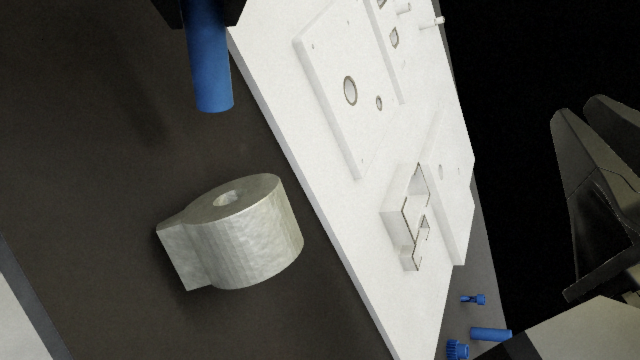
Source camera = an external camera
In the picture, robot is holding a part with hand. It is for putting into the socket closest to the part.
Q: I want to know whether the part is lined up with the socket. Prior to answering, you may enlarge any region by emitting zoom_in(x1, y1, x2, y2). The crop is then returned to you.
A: zoom_in(60, 0, 400, 340)
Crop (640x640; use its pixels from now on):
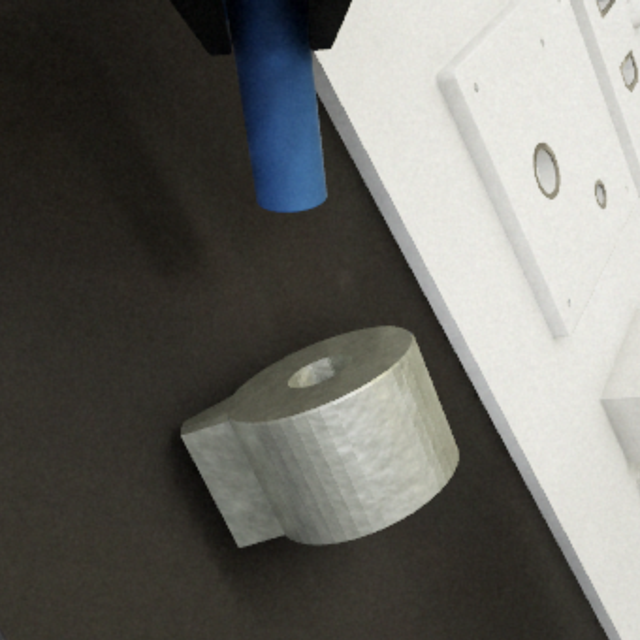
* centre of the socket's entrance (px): x=319, y=370
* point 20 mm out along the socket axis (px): x=284, y=289
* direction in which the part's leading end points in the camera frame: [0.00, 0.85, 0.53]
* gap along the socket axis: 36.6 mm
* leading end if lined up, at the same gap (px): x=252, y=218
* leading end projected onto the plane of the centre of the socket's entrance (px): x=356, y=355
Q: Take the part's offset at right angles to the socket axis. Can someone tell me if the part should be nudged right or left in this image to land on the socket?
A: It should be nudged left.
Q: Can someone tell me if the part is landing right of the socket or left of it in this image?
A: It's landing right of it.
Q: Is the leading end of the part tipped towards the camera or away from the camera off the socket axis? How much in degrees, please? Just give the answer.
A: away, 17 degrees
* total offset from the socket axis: 8.8 mm
